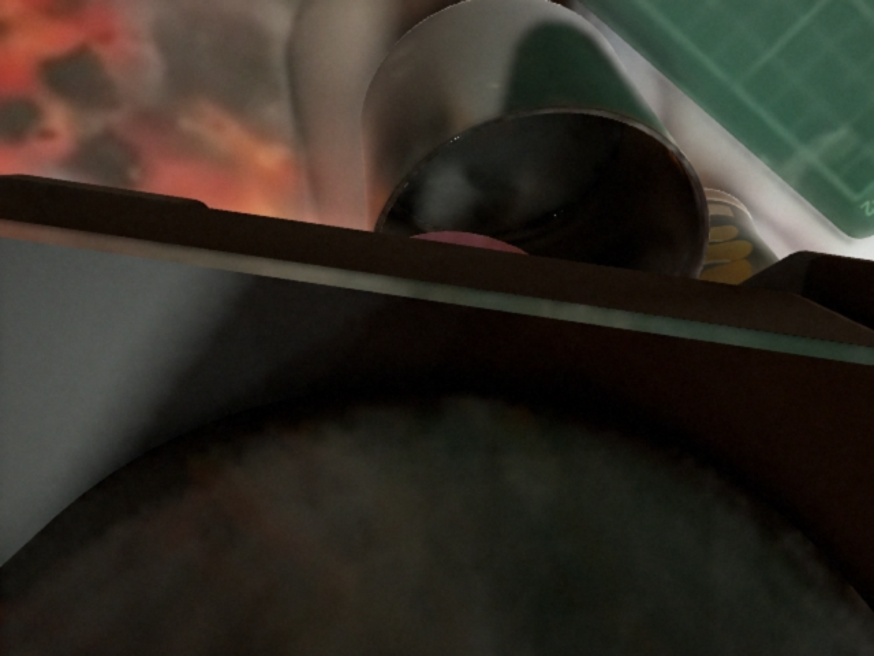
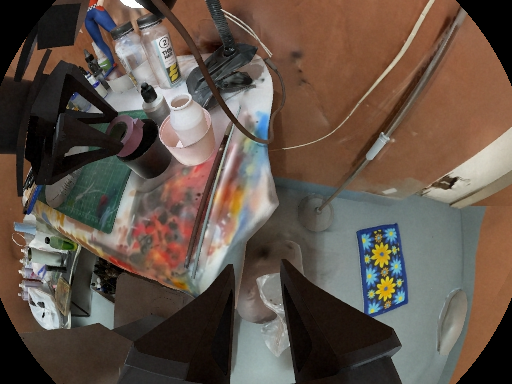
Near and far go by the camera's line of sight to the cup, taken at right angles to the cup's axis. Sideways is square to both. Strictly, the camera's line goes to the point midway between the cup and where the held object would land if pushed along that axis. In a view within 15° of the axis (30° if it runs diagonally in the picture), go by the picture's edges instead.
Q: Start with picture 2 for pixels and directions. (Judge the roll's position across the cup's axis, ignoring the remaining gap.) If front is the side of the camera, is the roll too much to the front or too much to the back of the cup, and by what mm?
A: Too much to the front, 16.8 mm.
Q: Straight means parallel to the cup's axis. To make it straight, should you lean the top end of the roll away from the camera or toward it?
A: away
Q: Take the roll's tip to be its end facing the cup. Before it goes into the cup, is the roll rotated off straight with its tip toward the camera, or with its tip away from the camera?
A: It's rotated with its tip away from the camera.
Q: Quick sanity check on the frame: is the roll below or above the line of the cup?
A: Below
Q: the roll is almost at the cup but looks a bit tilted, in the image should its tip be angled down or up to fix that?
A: its tip should be angled down.
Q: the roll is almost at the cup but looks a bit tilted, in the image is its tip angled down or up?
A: its tip is angled up.
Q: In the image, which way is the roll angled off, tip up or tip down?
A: Tip up
